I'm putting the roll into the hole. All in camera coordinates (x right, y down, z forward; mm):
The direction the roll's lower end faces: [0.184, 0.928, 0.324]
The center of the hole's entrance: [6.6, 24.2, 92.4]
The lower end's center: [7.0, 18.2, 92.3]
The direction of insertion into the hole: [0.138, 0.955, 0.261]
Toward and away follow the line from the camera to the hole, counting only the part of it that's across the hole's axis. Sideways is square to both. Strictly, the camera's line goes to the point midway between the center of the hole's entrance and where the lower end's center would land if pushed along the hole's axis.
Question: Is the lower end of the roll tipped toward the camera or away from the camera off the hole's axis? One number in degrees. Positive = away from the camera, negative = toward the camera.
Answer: 4
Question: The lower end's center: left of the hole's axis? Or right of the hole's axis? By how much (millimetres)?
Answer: right, 1.2 mm
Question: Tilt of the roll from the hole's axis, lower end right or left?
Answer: right
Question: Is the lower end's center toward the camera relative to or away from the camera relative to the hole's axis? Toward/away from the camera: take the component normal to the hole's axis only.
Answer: away
